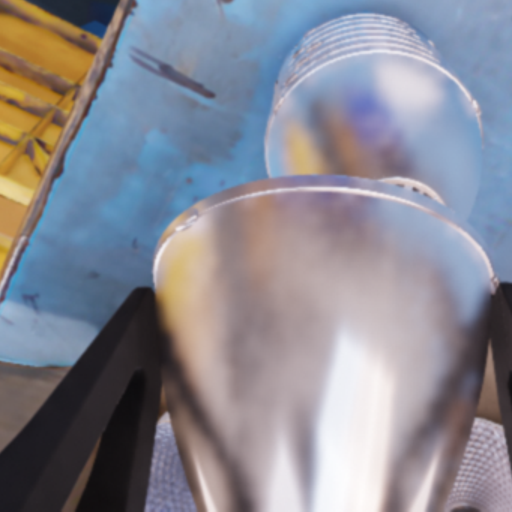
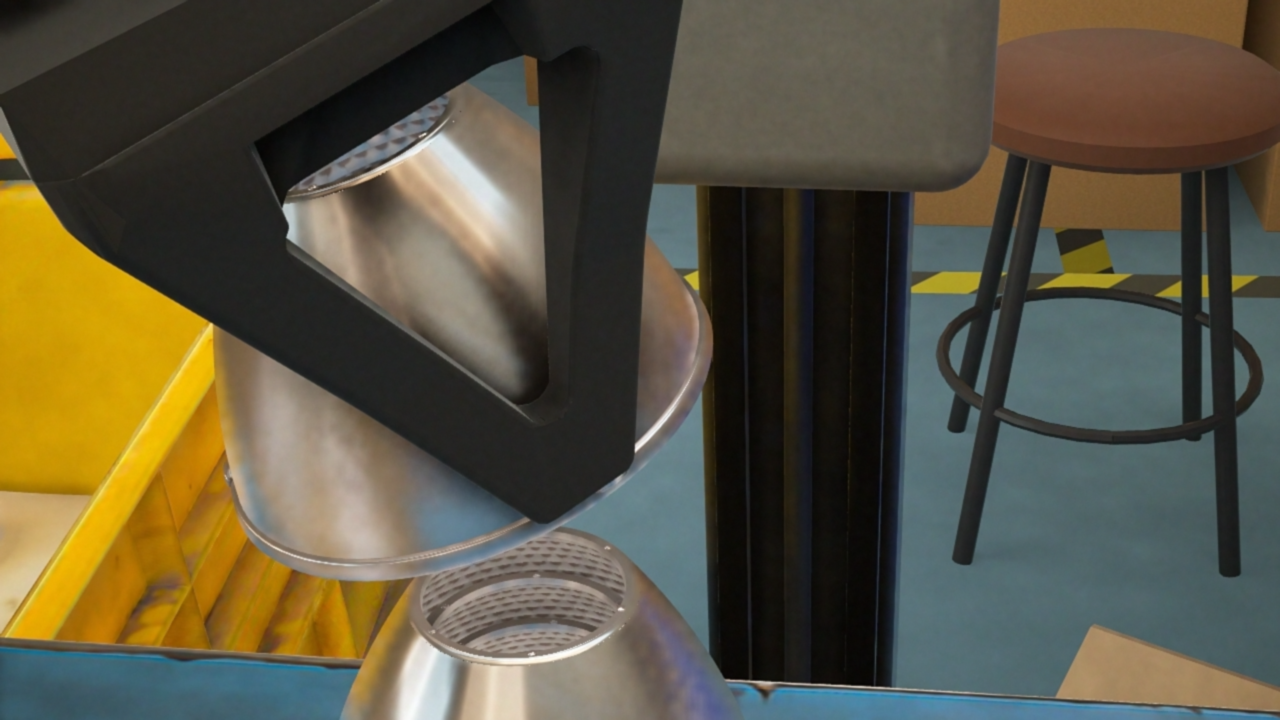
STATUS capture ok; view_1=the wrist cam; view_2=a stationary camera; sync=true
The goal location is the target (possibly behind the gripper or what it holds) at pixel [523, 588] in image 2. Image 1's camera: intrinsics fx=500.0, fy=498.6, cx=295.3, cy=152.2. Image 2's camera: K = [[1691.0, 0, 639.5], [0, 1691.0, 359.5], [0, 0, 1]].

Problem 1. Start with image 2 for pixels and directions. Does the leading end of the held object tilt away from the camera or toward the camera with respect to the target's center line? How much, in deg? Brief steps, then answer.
If it were straight, the held object would be seen about 61° from end-on
It's seen about 58° from end-on
Its back end leans 61 - 58 = 3° toward the camera, so its leading end points away from the camera
=> away, 3°

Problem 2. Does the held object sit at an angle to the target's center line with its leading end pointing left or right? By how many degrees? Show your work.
Leading end at x=471, y=403
30 mm back along its center line: x=389, y=227
If it were straight, that would be at x=451, y=207
The difference has a component of 63.0 px left
At about 7.62 px/mm, that's 63.0 / 7.62 = 8.3 mm
Its back end leans asin(8.3 / 30) = 16° that way, so its leading end points right
=> right, 16°

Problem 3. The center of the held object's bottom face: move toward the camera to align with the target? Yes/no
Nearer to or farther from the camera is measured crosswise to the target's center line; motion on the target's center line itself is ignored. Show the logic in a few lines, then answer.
Image 2: leading end at x=471, y=403, target at x=523, y=588
Image 1: leading end at x=320, y=288, target at x=388, y=232
Let g be the gap along the axis, d the offset away from image 2's camera, and s the offset to the right in image 2
s ≈ -4.6 mm
In image 2 it looks 26.5 mm out along the axis: 0.81 g + 0.58 d + 0.01 s = 26.5
In image 1 it looks -16.6 mm across the axis (right is positive): -0.86 d + 0.5 s = -16.6
Solving: g = 20.9 mm, d = 16.6 mm
=> yes

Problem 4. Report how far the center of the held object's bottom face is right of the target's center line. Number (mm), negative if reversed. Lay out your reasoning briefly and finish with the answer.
Leading end at x=471, y=403, target at x=523, y=588
Gap along the axis ≈ 20.8 mm
Pushed straight on, it lands at x=484, y=526
Its miss has a component of 32.7 px left
Scale that way ≈ 7.03 px/mm
Offset = 32.7 / 7.03 = 4.7 mm
=> -4.7

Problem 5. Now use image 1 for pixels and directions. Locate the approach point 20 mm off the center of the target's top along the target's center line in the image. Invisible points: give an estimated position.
x=400, y=288

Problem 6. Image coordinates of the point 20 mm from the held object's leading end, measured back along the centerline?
x=318, y=383

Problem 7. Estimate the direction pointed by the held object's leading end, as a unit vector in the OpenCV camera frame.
[0.05, -0.69, 0.72]

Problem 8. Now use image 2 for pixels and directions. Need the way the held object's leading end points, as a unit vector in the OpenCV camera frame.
[0.31, 0.79, 0.54]

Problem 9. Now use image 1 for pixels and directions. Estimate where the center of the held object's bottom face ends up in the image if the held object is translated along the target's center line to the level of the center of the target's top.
x=320, y=230

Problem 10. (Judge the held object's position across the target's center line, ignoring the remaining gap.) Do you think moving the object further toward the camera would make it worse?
Yes

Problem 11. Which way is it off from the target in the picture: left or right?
Left

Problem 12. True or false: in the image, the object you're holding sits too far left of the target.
True
